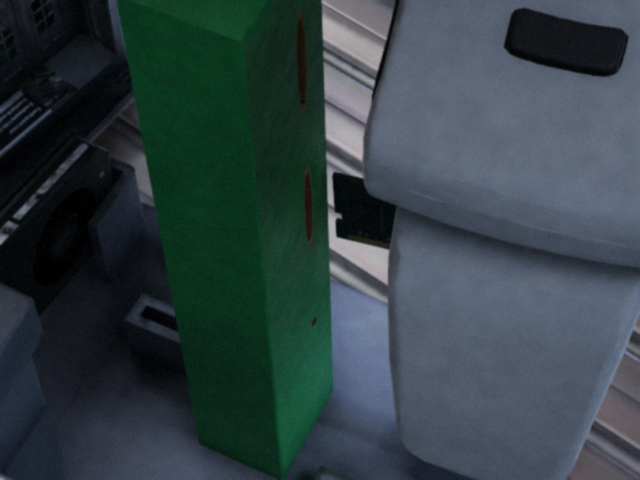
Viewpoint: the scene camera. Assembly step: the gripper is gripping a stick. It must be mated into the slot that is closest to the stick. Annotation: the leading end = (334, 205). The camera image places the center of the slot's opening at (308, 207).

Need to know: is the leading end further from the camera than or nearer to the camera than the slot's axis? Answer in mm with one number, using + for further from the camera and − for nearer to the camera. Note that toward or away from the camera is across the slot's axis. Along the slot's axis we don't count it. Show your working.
Leading end at (334, 205), slot at (308, 207)
Gap along the axis ≈ 3.0 mm
Pushed straight in, it lands at (325, 201)
Its miss has a component of 13.6 px further from the camera
Scale that way ≈ 0.94 px/mm
Offset = 13.6 / 0.94 = 14.5 mm
=> 14.5

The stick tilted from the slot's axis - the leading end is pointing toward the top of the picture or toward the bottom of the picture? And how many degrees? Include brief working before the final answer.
Leading end at (334, 205)
10 mm back along its center line: (367, 213)
If it were straight, that would be at (365, 217)
The difference has a component of 4.7 px toward the top of the picture
At about 3.47 px/mm, that's 4.7 / 3.47 = 1.4 mm
Its tail end leans asin(1.4 / 10) = 8° that way, so its leading end points toward the bottom of the picture
=> down, 8 deg

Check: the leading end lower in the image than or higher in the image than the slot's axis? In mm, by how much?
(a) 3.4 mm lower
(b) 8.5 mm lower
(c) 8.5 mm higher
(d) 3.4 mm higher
d
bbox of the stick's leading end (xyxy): [331, 172, 337, 236]
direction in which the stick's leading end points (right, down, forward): [-0.95, -0.24, 0.22]
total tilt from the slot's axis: 8 deg
